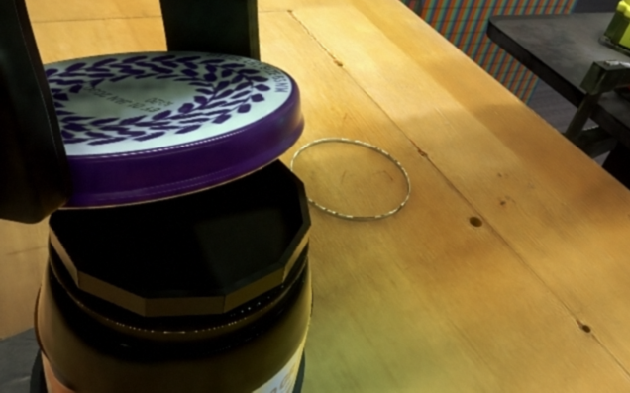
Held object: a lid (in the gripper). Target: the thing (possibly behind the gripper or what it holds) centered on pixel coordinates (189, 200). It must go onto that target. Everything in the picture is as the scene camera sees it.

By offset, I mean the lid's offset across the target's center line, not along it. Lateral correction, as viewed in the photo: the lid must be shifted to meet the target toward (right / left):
Right
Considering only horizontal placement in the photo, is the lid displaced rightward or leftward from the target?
It's displaced leftward.
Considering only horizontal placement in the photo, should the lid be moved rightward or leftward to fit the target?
It should be moved rightward.
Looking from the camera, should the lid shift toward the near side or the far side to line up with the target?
Far side
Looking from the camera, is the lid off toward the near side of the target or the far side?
Near side
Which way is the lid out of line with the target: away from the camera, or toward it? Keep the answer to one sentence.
It is out of line toward the camera.
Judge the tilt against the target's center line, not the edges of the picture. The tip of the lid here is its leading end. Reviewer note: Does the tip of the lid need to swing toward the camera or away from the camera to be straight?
The tip needs to swing 16° away from the camera.
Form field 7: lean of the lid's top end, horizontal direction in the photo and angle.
Left, 8°
